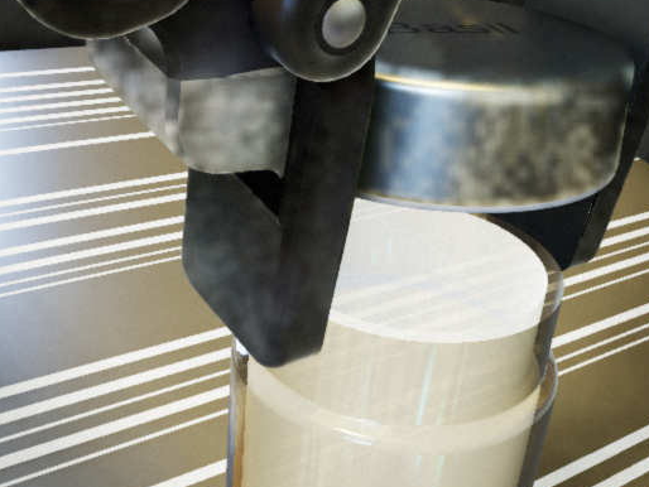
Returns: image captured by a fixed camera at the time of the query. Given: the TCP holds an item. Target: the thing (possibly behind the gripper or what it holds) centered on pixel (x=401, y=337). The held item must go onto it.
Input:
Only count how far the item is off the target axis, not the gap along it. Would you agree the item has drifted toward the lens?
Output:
No
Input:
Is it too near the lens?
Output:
No
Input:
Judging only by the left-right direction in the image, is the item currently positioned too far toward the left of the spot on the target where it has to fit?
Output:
No
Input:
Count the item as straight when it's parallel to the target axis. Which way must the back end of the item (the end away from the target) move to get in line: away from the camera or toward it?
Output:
Toward it
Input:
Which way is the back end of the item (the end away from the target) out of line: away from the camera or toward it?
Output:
Away from the camera
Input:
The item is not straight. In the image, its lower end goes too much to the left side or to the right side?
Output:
right
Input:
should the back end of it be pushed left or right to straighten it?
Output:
right
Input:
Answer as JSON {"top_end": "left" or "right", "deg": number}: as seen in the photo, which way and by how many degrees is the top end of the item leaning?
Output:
{"top_end": "left", "deg": 4}
